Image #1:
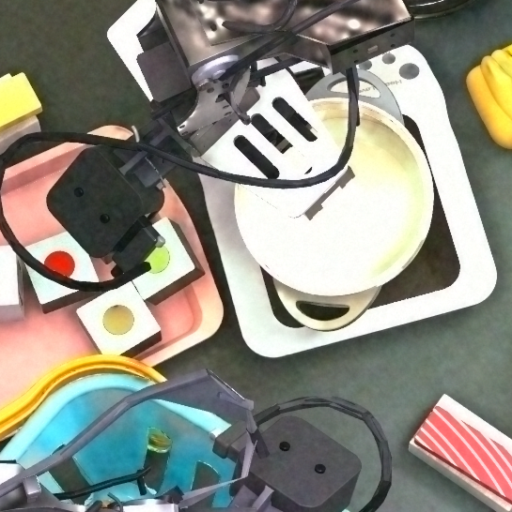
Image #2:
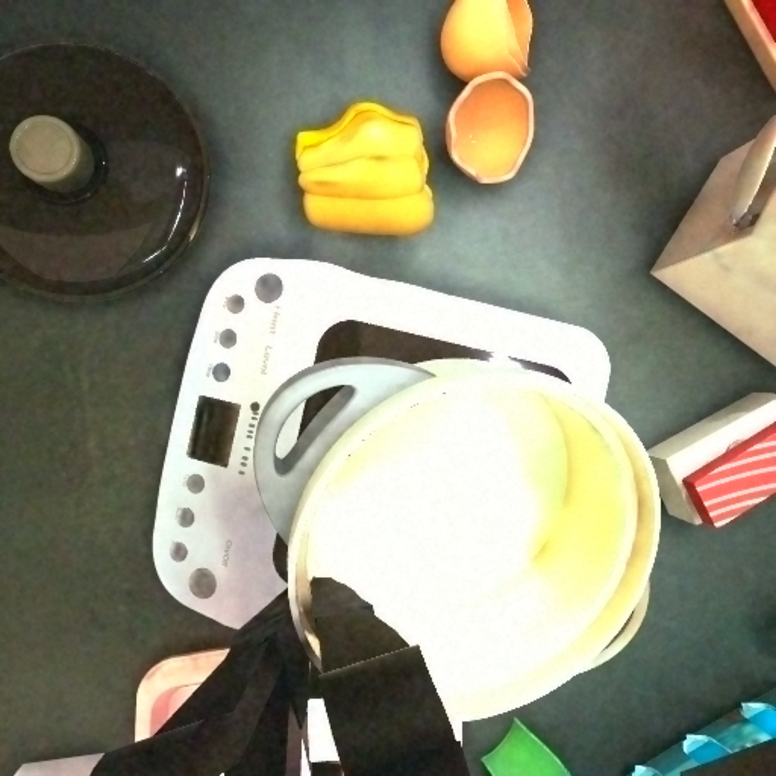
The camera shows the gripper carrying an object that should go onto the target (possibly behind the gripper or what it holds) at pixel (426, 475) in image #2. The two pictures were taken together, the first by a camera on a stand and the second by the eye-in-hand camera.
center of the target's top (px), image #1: x=346, y=217
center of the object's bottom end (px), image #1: x=347, y=207
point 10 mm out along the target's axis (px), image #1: x=346, y=212
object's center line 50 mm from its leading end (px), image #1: x=334, y=197
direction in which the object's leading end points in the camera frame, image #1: [0.13, 0.13, 0.98]
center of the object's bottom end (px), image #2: x=432, y=480
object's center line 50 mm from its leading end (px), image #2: x=480, y=553
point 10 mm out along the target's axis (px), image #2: x=431, y=479
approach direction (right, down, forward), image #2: [-0.11, -0.02, 0.99]
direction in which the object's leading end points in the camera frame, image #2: [-0.21, -0.26, 0.94]
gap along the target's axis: 1.6 cm
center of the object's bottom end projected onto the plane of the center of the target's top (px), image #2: x=424, y=472
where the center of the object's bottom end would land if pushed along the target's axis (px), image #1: x=346, y=215
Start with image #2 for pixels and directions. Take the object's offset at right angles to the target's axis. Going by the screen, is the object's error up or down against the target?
The error is up on the screen.
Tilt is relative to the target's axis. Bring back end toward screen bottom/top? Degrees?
Toward screen top, 14.0°
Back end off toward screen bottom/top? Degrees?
Toward screen bottom, 14.0°
